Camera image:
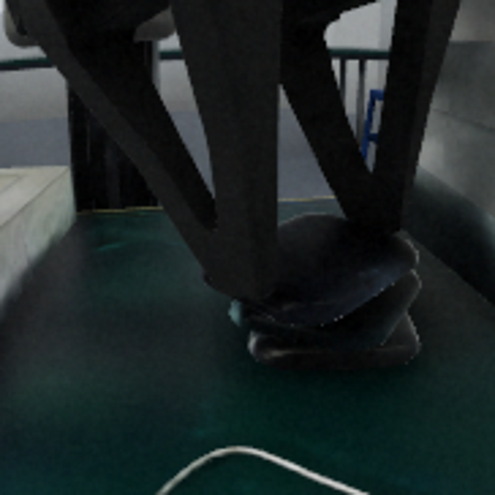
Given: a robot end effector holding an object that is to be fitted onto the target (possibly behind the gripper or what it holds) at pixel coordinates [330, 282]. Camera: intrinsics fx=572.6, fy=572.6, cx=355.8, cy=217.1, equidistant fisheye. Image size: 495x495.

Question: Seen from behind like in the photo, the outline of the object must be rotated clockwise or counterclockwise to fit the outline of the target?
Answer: counterclockwise
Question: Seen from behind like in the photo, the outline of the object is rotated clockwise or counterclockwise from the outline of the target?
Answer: clockwise
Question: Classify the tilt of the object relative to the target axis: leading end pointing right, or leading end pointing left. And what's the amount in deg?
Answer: 0°
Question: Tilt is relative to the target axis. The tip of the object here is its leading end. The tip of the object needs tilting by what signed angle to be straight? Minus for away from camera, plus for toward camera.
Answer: +4°
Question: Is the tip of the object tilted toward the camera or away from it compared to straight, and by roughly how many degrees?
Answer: Away from the camera, 4°
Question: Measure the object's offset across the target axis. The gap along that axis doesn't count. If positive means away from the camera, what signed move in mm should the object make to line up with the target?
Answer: +4 mm
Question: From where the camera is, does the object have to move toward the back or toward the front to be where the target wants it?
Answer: back
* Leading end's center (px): [312, 264]
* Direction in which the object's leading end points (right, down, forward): [-0.04, 0.92, 0.38]
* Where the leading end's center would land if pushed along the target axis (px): [312, 289]
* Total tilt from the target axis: 4°
